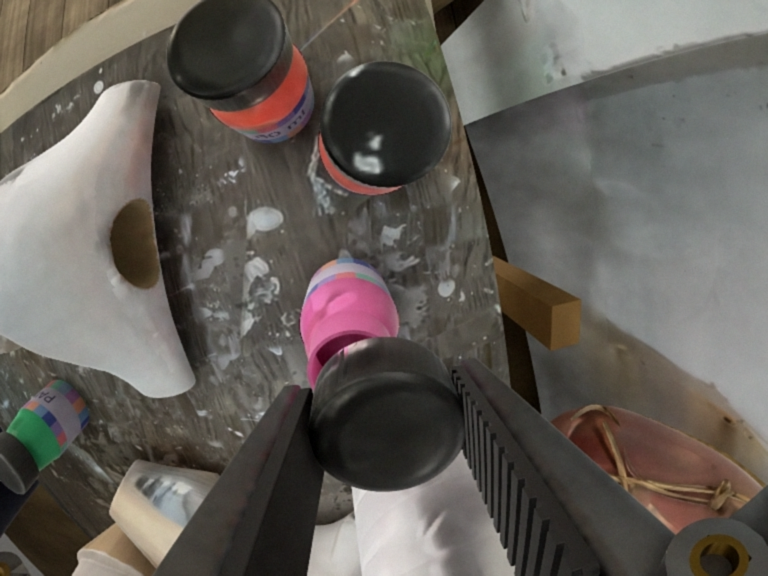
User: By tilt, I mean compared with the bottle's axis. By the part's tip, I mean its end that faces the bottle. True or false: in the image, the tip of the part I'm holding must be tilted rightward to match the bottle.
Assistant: False
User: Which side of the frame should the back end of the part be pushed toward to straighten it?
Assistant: Right
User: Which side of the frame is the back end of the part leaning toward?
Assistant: Left
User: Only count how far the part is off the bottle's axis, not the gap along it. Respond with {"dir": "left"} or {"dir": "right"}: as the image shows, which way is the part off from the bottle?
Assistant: {"dir": "right"}
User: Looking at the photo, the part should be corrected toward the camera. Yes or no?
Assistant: No
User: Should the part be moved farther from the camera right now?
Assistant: Yes
